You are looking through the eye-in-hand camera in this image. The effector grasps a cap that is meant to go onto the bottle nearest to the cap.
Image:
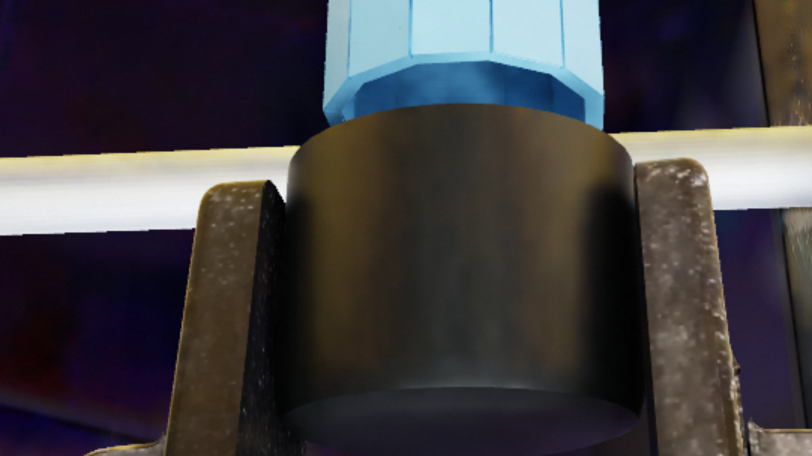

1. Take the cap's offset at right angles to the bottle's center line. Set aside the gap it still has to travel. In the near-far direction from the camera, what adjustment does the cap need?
Move it farther from the camera.
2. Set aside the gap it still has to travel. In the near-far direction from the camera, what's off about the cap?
It's too near the camera.
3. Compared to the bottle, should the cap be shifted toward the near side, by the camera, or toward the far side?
Toward the far side, 1.6 mm.
